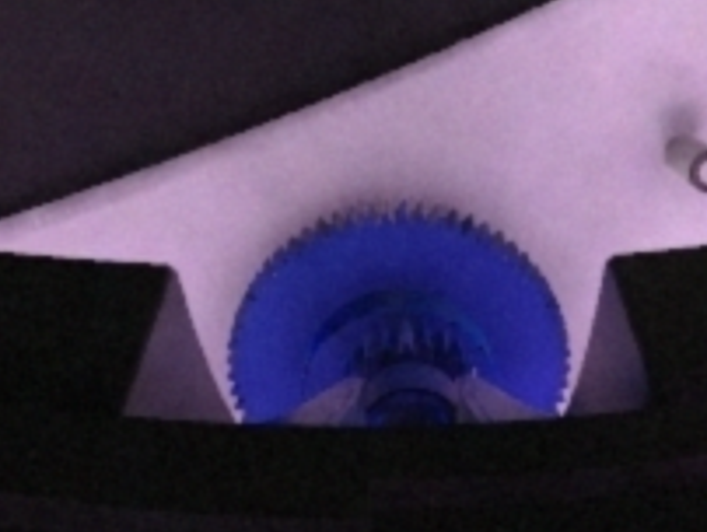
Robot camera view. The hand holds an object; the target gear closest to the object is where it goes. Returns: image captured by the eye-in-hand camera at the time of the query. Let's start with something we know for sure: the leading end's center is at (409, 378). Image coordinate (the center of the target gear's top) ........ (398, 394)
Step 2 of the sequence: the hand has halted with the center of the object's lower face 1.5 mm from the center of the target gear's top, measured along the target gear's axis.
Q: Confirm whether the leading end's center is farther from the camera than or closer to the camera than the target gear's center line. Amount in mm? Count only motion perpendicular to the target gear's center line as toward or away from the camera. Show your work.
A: Leading end at (409, 378), target gear at (398, 394)
Gap along the axis ≈ 1.5 mm
Pushed straight on, it lands at (408, 374)
Its miss has a component of 20.0 px closer to the camera
Scale that way ≈ 5.09 px/mm
Offset = 20.0 / 5.09 = 3.9 mm
Answer: 3.9 mm closer
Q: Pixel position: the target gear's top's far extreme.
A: (399, 475)
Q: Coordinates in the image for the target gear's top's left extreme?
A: (300, 394)
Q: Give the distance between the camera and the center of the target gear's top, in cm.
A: 18.7 cm
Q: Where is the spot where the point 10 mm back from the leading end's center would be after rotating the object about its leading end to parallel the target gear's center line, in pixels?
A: (409, 401)
